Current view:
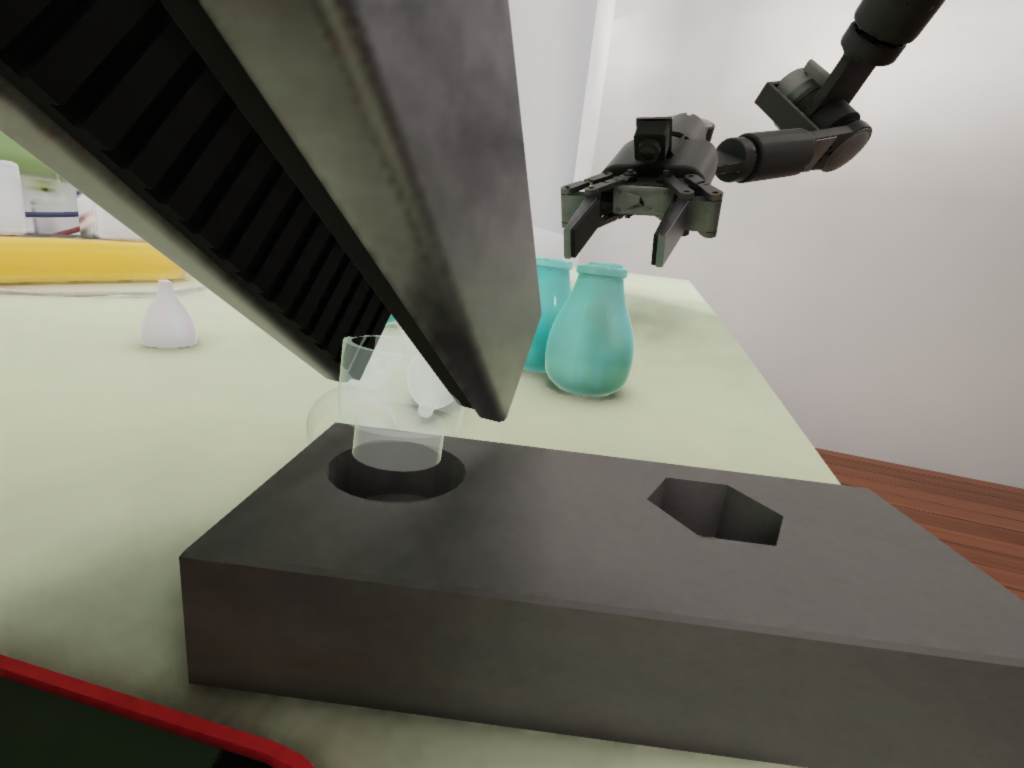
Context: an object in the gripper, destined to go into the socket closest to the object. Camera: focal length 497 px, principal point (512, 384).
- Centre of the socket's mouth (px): (398, 468)
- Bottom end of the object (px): (397, 454)
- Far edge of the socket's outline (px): (399, 441)
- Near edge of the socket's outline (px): (396, 502)
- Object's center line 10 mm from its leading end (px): (404, 395)
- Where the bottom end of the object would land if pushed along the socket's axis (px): (396, 468)

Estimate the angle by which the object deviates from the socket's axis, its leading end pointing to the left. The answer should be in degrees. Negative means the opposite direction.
3

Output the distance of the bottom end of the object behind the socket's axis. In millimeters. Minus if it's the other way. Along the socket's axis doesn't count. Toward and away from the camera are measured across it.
0

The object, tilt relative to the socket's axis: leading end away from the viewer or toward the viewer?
Toward

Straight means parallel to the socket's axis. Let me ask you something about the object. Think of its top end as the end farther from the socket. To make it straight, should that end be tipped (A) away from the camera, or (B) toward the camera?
B
